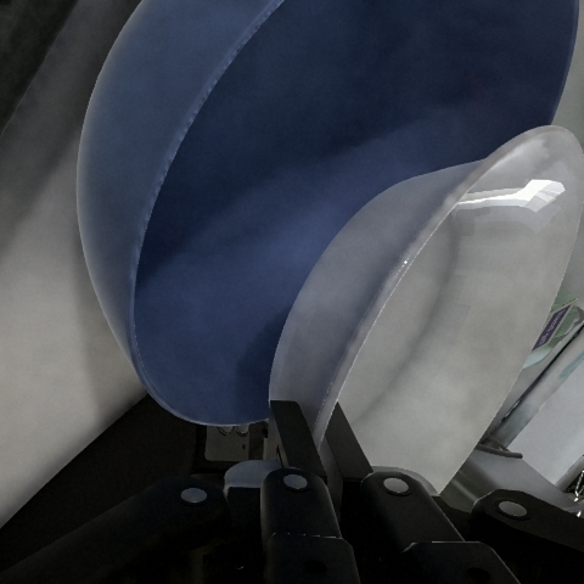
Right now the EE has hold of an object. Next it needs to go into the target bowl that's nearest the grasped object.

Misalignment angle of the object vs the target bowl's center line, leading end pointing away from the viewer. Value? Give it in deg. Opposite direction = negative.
-1
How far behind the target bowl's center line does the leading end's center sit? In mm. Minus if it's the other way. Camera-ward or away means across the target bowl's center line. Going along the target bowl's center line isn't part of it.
+15.2
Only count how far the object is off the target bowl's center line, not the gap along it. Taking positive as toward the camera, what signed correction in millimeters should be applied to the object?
+15.2 mm
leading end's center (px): [361, 317]
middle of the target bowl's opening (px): [373, 209]
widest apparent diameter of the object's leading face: 289 px
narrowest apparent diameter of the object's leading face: 122 px
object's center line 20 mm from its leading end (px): [418, 347]
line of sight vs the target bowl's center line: 61°
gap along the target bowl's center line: 11.7 mm
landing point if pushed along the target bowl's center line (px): [335, 295]
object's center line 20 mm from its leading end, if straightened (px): [411, 357]
